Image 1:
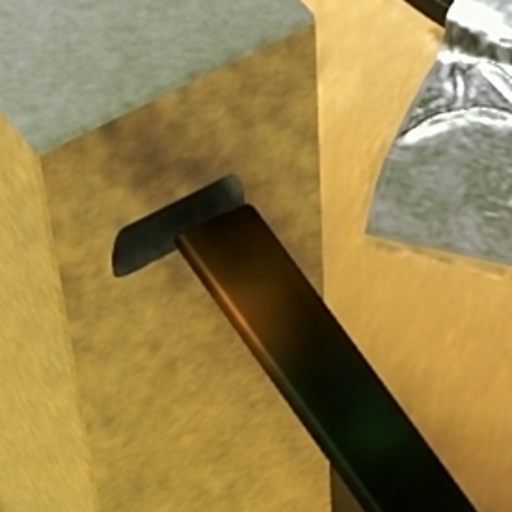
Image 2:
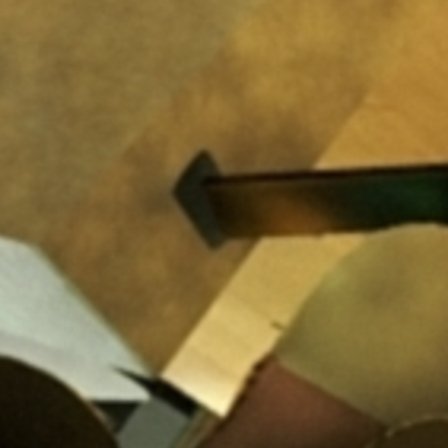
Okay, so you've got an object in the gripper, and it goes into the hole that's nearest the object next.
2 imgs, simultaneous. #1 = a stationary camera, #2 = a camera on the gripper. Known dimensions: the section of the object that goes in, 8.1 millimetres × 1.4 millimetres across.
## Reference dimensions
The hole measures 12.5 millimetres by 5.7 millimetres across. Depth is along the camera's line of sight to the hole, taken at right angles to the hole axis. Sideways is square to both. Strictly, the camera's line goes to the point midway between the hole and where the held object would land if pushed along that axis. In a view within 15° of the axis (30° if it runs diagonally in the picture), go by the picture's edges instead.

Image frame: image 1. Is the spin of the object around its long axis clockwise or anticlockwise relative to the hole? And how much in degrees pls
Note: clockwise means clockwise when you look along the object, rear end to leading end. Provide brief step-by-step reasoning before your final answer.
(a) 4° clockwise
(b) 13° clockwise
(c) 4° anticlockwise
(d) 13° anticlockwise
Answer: Across its leading end, its midline runs from (170, 234) to (248, 200)
Matched to the hole, that would run from (168, 240) to (250, 194)
So it's rolled about 13° clockwise
So: b

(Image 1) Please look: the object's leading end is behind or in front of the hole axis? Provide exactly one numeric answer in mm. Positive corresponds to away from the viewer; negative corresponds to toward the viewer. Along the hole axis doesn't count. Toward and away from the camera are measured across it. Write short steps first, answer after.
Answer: Image 1: leading end at (210, 217), hole at (178, 224)
Image 2: leading end at (210, 209), hole at (210, 203)
Let g be the gap along the axis, d the offset away from image 1's camera, and s the offset to the right in image 1
s ≈ 2.3 mm
In image 1 it looks 1.2 mm out along the axis: 0.8 g + 0.59 d = 1.2
In image 2 it looks 0.6 mm across the axis (down is positive): -1.0 d - 0.06 s = 0.6
Solving: g = 2.0 mm, d = -0.7 mm
So: -0.7

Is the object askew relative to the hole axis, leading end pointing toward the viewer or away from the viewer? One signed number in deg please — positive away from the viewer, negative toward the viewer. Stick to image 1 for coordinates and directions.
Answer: -17

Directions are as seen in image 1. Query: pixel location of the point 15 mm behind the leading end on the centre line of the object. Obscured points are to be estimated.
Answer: (320, 365)

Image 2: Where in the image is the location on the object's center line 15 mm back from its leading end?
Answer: (356, 202)

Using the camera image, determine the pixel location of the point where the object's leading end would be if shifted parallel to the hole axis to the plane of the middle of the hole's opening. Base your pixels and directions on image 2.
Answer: (193, 205)

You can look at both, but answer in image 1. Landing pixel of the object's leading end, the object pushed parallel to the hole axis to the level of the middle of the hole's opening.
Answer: (196, 201)

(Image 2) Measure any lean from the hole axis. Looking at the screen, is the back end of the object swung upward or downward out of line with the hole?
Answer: upward

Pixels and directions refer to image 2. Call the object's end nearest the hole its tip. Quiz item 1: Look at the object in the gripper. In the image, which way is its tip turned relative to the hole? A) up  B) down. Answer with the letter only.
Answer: B
